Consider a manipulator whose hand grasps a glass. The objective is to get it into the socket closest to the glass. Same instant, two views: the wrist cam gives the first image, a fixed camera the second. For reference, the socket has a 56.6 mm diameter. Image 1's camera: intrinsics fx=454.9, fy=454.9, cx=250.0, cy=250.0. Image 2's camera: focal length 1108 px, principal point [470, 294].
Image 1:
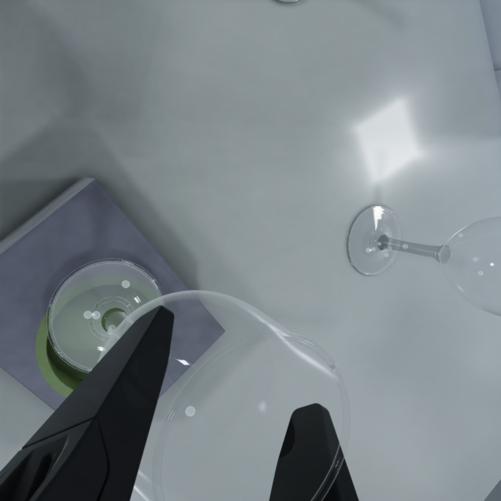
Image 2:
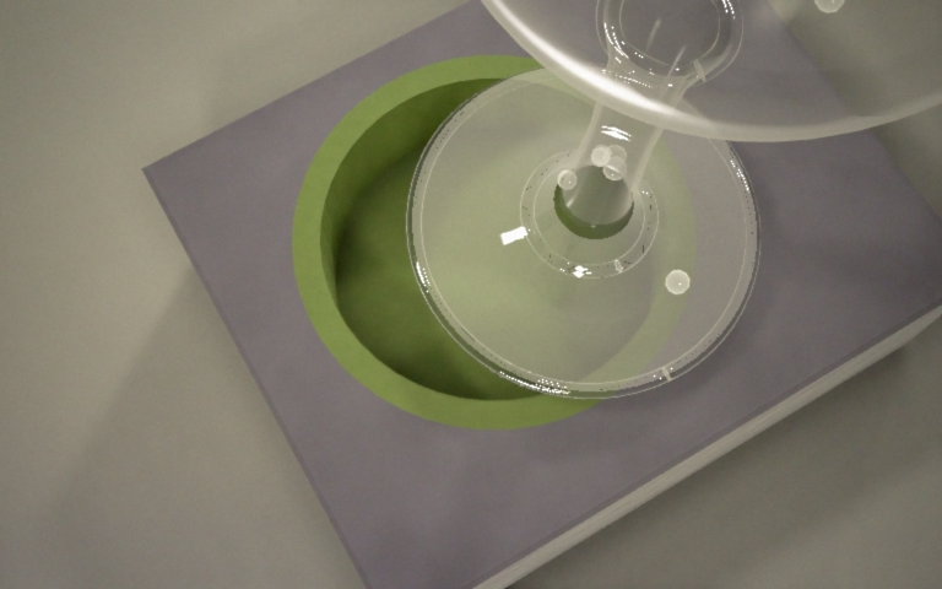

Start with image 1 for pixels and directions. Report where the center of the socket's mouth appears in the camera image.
[108, 340]
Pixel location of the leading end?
[108, 315]
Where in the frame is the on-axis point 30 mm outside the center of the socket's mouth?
[123, 362]
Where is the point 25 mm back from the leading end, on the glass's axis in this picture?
[123, 327]
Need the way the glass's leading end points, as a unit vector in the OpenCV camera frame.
[-0.52, -0.09, 0.85]
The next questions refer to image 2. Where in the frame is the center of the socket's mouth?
[493, 231]
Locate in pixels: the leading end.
[584, 226]
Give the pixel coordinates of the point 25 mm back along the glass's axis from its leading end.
[608, 165]
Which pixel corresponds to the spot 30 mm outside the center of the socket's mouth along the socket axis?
[493, 147]
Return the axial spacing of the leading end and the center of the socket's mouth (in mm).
4.7
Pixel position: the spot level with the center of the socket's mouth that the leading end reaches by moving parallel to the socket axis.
[581, 237]
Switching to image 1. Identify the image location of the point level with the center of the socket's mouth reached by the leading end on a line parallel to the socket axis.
[106, 312]
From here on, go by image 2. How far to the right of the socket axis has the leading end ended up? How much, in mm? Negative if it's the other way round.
14.4
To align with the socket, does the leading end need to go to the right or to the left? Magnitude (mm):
14.4 mm left
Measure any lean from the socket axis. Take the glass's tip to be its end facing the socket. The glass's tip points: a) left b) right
a
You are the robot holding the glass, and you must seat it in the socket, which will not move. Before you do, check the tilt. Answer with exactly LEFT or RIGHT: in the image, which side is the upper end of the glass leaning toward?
RIGHT
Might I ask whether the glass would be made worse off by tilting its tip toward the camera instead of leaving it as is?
No
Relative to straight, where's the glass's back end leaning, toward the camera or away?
It's leaning toward the camera.
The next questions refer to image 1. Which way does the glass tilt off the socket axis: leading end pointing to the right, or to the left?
left
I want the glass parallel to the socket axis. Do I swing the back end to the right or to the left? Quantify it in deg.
3° left
